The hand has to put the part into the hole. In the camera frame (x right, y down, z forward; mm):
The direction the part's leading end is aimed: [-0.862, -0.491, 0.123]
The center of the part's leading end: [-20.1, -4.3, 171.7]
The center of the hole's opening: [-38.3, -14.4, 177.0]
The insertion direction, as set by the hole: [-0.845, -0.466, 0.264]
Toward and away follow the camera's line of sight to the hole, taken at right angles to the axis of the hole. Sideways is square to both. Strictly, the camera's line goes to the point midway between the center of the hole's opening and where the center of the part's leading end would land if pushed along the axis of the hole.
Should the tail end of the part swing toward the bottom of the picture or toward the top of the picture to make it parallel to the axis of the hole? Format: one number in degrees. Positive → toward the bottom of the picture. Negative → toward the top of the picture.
0

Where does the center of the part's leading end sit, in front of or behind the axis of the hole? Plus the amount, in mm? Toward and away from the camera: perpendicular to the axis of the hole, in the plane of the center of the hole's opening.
0 mm

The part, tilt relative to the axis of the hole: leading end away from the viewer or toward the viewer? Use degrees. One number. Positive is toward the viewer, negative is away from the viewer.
8
